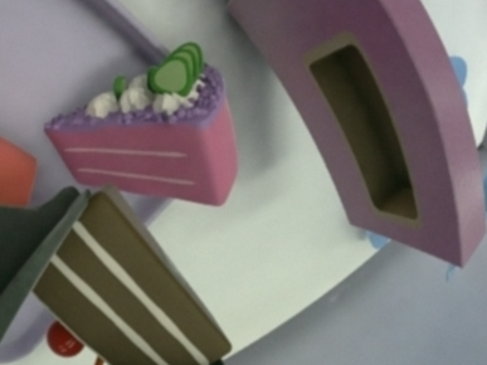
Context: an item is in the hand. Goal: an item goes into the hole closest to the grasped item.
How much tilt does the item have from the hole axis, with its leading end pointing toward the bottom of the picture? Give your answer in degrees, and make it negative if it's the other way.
-1
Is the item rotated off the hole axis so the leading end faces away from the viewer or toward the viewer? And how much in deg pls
away, 1 deg
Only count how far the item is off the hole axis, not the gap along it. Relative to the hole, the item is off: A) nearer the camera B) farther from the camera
B
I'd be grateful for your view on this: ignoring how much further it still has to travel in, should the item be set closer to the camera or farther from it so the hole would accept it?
closer
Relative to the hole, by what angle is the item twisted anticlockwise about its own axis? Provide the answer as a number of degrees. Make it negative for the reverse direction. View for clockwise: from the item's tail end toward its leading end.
-3
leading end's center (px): (175, 267)
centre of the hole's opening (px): (370, 138)
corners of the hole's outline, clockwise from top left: (306, 65), (353, 41), (422, 222), (372, 208)
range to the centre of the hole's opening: 11.5 cm
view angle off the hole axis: 49 deg
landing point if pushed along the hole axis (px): (363, 132)
